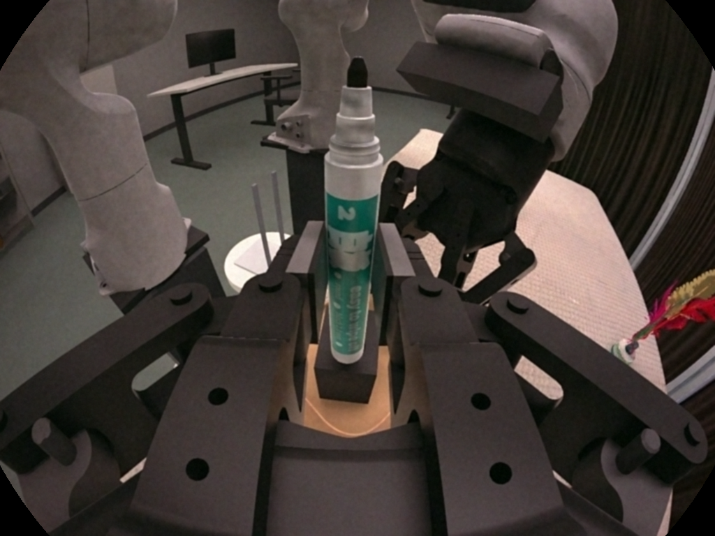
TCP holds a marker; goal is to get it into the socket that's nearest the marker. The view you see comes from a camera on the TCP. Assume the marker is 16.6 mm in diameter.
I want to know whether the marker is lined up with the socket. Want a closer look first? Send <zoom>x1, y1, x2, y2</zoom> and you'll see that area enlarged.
<zoom>250, 230, 420, 400</zoom>
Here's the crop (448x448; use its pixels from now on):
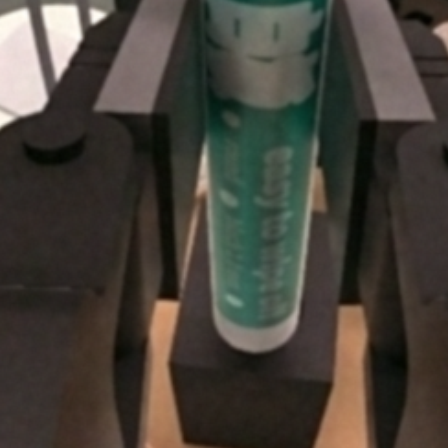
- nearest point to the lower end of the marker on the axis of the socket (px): [264, 275]

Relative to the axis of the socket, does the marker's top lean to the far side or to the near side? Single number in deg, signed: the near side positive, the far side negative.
-1
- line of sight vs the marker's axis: 29 deg
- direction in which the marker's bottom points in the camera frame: [-0.04, 0.71, 0.70]
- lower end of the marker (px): [256, 315]
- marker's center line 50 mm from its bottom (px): [261, 147]
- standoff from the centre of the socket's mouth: 1.2 cm

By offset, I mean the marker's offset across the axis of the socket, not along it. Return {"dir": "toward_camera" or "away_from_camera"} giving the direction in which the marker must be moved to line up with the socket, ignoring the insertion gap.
{"dir": "away_from_camera"}
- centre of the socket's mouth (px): [262, 304]
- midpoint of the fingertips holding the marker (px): [263, 70]
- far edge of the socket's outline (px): [264, 269]
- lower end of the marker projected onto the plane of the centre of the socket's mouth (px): [254, 342]
